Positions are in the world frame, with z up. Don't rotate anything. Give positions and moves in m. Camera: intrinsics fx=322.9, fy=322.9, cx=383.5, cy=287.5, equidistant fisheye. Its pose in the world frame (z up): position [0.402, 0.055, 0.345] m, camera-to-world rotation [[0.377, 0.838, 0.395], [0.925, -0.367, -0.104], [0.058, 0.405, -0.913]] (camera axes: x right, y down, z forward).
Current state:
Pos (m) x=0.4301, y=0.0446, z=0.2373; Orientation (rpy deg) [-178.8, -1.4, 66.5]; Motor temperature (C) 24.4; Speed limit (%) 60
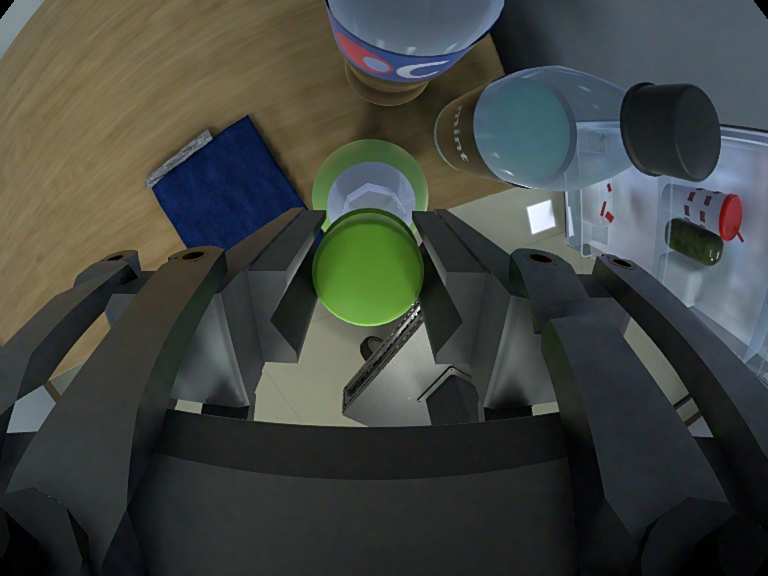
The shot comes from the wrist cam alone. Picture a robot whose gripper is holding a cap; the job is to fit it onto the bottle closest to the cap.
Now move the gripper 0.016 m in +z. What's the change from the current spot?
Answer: x=0.0000, y=0.0000, z=0.0160
